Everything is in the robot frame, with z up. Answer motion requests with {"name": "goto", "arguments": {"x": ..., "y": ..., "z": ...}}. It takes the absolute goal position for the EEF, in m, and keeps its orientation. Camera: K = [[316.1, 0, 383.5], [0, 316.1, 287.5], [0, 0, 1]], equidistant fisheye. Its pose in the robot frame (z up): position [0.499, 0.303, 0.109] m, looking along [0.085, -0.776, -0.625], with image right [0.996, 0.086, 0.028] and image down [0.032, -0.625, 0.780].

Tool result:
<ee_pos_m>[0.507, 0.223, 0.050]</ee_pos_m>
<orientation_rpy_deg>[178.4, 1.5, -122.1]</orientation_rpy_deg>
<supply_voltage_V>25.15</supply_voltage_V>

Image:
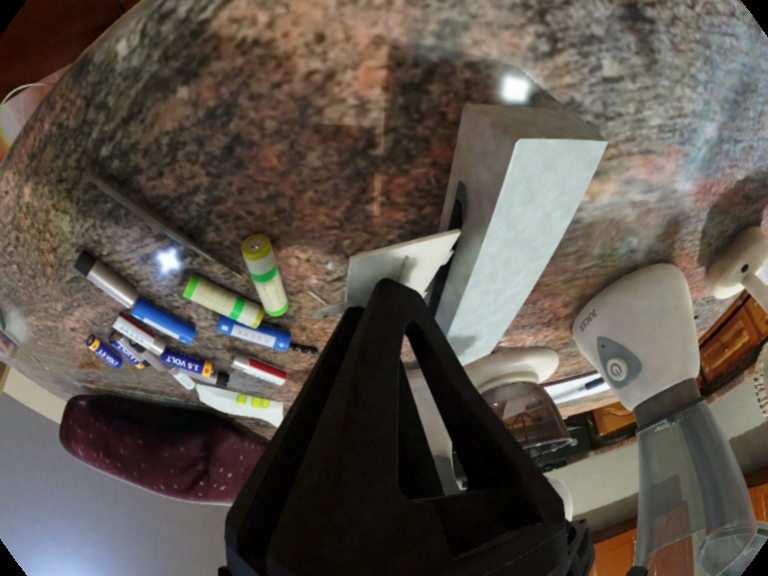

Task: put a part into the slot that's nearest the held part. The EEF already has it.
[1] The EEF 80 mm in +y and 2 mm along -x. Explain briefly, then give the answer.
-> Now at [0.507, 0.223, 0.050]
Move by [-0.002, 0.080, 0.000]
x: 0.507 - 0.002 = 0.505
y: 0.223 + 0.080 = 0.303
z: 0.050 + 0.000 = 0.050
So: {"name": "goto", "arguments": {"x": 0.505, "y": 0.303, "z": 0.050}}
